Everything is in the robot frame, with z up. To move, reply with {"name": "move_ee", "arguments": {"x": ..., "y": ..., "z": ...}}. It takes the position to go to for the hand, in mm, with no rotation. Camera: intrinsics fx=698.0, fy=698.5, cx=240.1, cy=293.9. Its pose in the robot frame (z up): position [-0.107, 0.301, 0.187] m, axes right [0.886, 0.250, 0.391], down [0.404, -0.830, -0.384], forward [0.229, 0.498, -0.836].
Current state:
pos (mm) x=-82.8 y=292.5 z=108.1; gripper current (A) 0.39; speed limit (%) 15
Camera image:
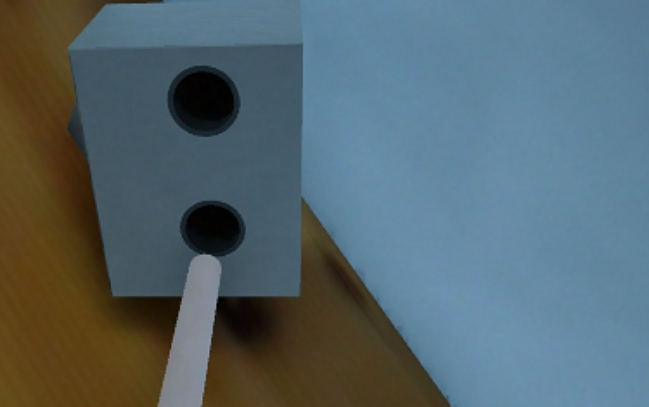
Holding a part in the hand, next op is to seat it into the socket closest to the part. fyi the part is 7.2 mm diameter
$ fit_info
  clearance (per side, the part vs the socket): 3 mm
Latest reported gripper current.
0.39 A
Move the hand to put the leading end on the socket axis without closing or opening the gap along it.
{"name": "move_ee", "arguments": {"x": -83.3, "y": 293.4, "z": 110.0}}
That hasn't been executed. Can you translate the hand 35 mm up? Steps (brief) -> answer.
Now at x=-82.8 y=292.5 z=108.1
Move by x=0.0 y=0.0 z=35.0
x: -82.8 + 0.0 = -82.8
y: 292.5 + 0.0 = 292.5
z: 108.1 + 35.0 = 143.1
Final answer: {"name": "move_ee", "arguments": {"x": -82.8, "y": 292.5, "z": 143.1}}
